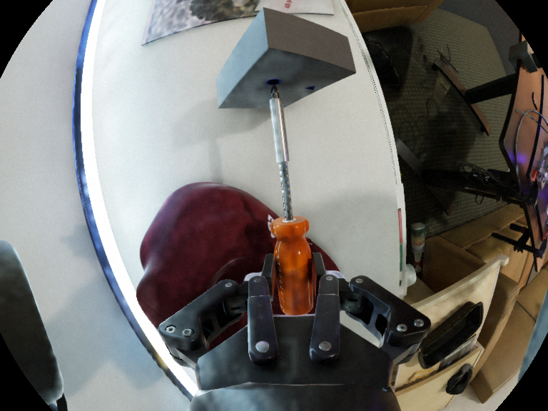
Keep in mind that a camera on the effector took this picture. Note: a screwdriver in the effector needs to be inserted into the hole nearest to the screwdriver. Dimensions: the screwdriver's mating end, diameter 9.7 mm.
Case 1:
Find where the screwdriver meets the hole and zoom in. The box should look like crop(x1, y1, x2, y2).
crop(220, 60, 320, 160)
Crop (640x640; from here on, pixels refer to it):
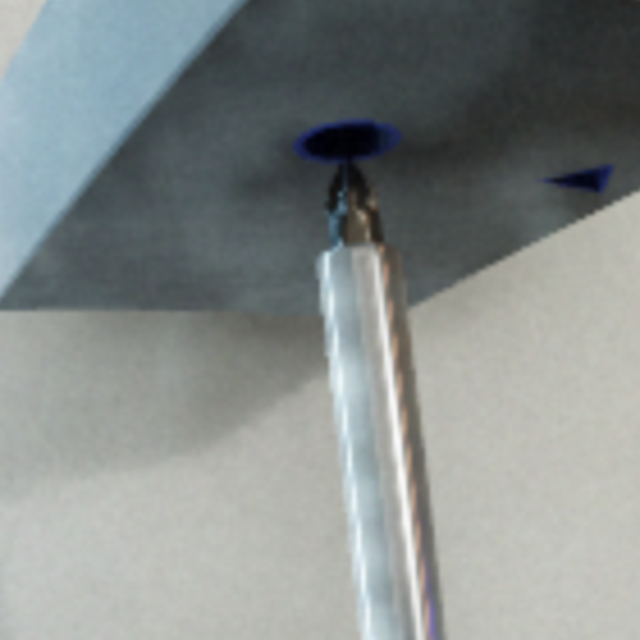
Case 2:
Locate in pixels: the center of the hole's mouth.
(347, 142)
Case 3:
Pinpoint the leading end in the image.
(346, 161)
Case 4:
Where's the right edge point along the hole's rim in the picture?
(392, 137)
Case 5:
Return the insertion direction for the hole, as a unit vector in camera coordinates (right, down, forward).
[-0.10, -0.98, -0.17]
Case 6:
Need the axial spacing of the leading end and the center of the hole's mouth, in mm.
2 mm
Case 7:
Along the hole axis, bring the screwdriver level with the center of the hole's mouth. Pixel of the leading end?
(345, 150)
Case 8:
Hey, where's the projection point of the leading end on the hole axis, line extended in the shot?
(348, 153)
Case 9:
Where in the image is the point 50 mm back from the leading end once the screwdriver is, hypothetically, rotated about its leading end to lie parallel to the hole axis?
(390, 567)
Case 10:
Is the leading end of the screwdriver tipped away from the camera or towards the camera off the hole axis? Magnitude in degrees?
Towards, 1°
